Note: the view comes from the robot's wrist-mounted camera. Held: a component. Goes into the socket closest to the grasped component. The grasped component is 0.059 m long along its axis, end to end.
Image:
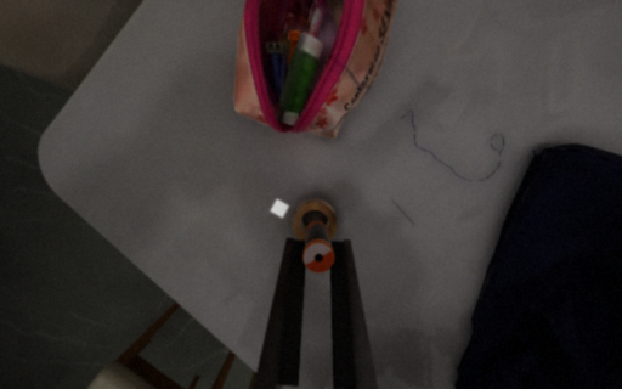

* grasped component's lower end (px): [316, 231]
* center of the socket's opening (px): [314, 224]
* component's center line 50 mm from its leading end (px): [318, 252]
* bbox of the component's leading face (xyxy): [306, 221, 327, 241]
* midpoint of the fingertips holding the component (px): [318, 250]
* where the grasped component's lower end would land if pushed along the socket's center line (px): [316, 221]
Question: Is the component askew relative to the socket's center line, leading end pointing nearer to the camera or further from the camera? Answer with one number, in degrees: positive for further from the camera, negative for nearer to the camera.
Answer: 6
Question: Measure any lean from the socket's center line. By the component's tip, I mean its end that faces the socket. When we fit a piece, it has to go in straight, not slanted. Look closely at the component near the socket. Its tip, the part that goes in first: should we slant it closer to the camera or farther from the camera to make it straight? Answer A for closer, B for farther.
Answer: A
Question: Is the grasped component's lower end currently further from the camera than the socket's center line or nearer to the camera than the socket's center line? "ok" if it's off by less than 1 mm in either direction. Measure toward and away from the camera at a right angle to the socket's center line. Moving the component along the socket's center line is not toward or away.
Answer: nearer
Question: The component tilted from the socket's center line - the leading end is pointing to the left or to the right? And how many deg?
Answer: left, 1 degree
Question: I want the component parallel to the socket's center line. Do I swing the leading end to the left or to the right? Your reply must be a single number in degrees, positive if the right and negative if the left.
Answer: 1
